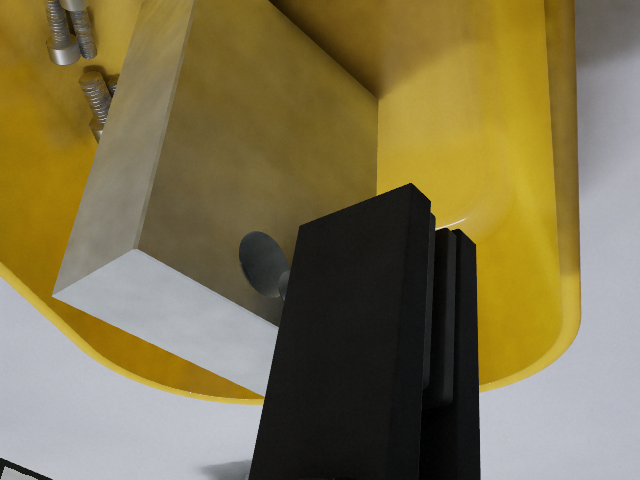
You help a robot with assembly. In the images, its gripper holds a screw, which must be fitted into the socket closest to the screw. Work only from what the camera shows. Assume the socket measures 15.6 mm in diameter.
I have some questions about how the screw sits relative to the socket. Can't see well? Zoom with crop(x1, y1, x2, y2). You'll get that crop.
crop(200, 180, 430, 410)
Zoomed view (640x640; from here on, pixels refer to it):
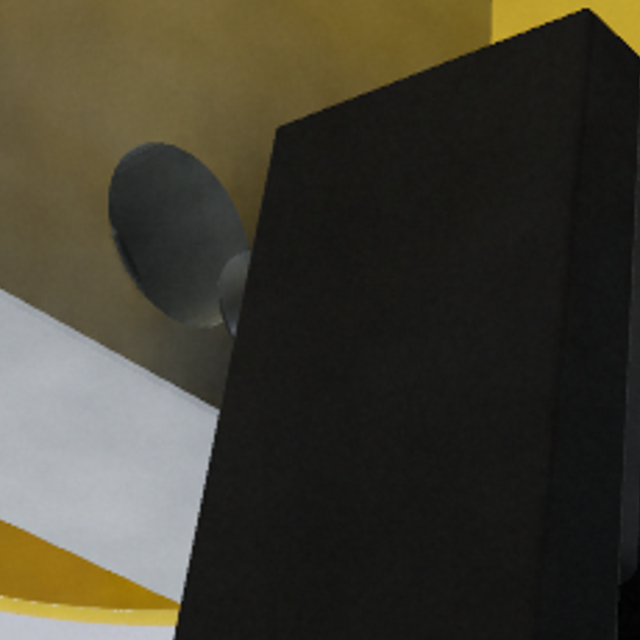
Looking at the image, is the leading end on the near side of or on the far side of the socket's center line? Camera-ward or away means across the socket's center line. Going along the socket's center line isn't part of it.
far side
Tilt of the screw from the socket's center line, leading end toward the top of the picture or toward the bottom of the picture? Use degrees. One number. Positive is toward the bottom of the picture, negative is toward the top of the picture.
0
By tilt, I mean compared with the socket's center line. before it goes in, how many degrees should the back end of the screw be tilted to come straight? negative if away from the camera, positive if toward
+4°
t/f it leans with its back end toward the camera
false
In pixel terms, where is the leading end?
x=254, y=314
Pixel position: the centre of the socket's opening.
x=181, y=233
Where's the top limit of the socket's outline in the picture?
x=140, y=144
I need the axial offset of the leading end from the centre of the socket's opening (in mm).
2
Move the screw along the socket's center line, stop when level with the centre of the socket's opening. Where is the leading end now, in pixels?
x=232, y=323
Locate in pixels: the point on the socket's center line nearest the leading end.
x=202, y=223
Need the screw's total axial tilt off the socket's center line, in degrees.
4
